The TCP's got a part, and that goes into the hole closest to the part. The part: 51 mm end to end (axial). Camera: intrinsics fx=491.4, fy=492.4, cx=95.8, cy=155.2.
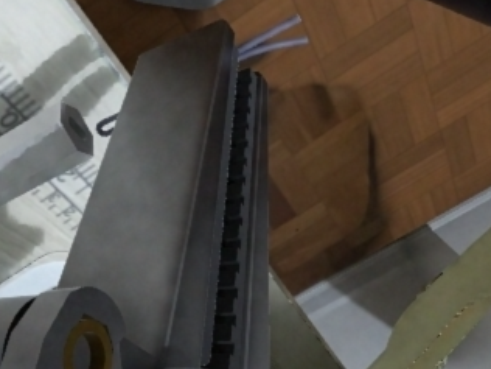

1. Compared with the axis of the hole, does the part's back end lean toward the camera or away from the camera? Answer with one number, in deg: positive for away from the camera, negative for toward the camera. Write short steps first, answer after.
If it were straight, the part would be seen about 70° from end-on
It's seen about 62° from end-on
Its back end leans 70 - 62 = 8° toward the camera, so its leading end points away from the camera
Final answer: -8
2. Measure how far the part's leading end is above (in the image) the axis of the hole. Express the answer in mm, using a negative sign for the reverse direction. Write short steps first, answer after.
Leading end at (97, 132), hole at (77, 129)
Gap along the axis ≈ 3.9 mm
Pushed straight in, it lands at (84, 140)
Its miss has a component of 12.9 px down in the image
Scale that way ≈ 4.08 px/mm
Offset = 12.9 / 4.08 = 3.2 mm
Final answer: -3.2
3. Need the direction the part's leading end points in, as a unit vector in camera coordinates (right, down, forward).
[-0.78, 0.40, 0.49]
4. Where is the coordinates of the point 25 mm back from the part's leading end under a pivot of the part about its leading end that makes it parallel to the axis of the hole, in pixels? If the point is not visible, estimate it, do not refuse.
(189, 82)
